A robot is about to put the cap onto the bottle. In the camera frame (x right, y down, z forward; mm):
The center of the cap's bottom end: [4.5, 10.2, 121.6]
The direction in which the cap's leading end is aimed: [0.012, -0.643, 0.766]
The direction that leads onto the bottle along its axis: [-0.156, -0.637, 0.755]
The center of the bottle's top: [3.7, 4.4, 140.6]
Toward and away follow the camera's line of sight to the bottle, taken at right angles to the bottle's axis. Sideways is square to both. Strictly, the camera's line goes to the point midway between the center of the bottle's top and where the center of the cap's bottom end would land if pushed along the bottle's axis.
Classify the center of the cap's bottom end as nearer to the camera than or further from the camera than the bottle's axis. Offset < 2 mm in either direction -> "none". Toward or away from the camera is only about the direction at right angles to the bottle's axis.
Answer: Nearer
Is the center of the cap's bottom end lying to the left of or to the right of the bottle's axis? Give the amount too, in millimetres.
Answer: 0 mm
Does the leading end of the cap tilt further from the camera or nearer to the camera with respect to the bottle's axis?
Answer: Further
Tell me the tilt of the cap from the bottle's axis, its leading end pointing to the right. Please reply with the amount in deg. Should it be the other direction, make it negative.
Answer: 9.5
